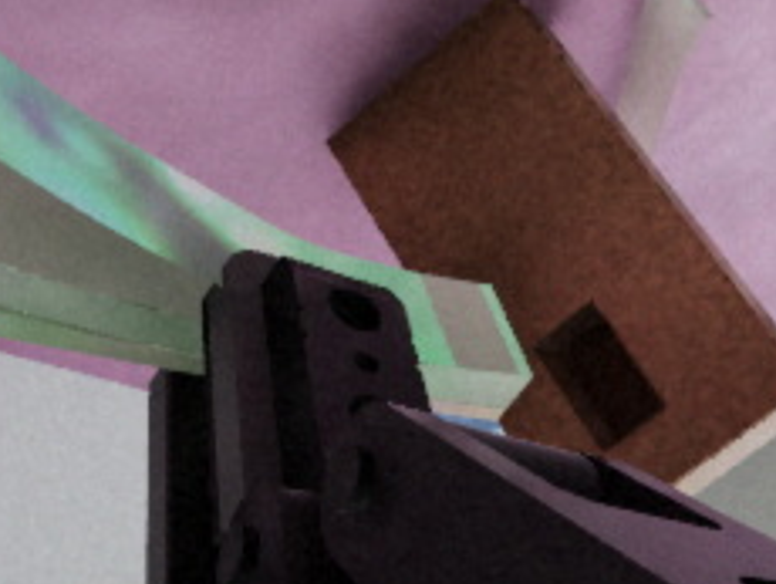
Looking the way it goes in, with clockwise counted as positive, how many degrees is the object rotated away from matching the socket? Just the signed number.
-2.9

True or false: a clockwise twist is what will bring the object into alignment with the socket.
True

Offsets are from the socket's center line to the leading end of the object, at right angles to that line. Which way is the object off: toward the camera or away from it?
Away from the camera, 7.4 mm.

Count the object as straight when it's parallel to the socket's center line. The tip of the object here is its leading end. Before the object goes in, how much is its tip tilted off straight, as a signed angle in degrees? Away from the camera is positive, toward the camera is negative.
-28.3°

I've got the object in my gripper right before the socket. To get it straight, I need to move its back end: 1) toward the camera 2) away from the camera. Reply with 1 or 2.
1

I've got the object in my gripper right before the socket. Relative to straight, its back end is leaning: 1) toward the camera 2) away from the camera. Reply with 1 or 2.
2
